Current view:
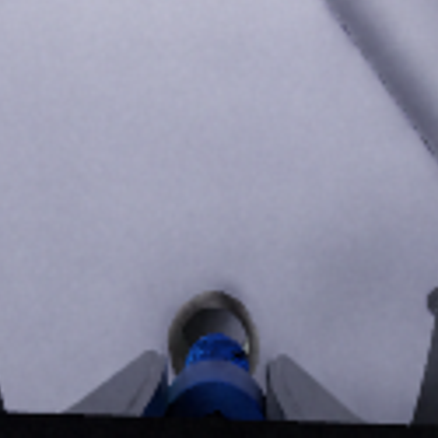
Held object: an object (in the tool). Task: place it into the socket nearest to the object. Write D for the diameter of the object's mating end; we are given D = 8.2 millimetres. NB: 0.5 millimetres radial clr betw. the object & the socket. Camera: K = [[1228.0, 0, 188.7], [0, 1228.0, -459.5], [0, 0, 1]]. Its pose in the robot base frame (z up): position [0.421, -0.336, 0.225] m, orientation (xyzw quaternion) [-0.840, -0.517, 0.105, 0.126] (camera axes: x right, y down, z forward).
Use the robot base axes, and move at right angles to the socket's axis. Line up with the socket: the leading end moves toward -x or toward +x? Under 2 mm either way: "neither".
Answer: neither

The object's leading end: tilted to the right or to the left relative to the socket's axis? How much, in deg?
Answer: 0 degrees

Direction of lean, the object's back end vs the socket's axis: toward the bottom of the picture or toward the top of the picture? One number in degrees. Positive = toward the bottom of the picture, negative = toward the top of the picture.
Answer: -1

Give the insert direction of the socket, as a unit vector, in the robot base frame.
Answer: [0.00, 0.00, -1.00]

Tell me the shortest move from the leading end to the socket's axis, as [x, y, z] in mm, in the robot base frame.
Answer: [1.0, -1.5, 0.0]

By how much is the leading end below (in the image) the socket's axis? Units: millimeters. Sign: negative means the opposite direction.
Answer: -1.6

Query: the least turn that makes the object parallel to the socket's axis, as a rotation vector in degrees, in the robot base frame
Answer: [1, 1, 0]

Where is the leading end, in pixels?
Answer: (217, 369)

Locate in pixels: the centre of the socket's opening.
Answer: (213, 345)

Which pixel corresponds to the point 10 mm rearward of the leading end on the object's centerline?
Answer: (215, 395)

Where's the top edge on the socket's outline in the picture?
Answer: (213, 306)

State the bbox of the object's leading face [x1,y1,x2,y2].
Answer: [184, 331, 249, 408]

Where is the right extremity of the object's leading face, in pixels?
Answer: (250, 370)

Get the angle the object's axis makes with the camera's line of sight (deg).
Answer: 15

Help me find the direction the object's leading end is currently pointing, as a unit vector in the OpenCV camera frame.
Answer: [0.04, 0.33, 0.94]

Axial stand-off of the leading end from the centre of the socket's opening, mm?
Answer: Can't tell exactly when looking along the axis: probably 2 to 23 mm. A look from the side would help.

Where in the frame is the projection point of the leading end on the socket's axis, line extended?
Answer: (210, 384)

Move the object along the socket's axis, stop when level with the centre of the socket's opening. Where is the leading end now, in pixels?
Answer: (219, 332)
